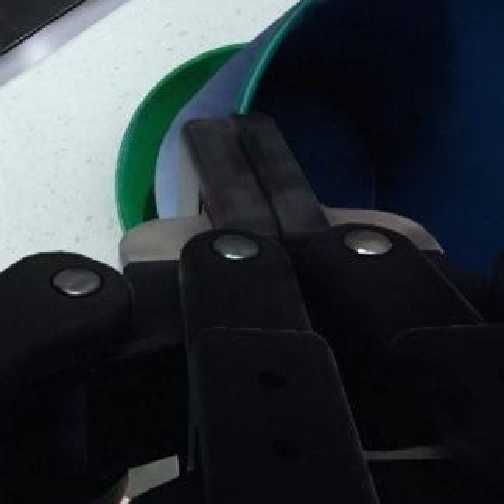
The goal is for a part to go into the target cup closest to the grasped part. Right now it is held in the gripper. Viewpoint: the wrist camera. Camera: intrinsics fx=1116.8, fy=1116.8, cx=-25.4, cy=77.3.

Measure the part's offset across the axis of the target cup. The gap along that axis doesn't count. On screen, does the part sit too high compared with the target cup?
No
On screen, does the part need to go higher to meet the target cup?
Yes
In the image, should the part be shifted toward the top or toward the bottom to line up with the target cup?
Toward the top
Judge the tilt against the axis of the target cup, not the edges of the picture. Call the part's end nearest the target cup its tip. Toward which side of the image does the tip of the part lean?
Left
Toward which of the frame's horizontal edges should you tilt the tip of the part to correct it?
Toward the bottom edge
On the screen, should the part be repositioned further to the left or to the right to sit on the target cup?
It should be repositioned further to the right.
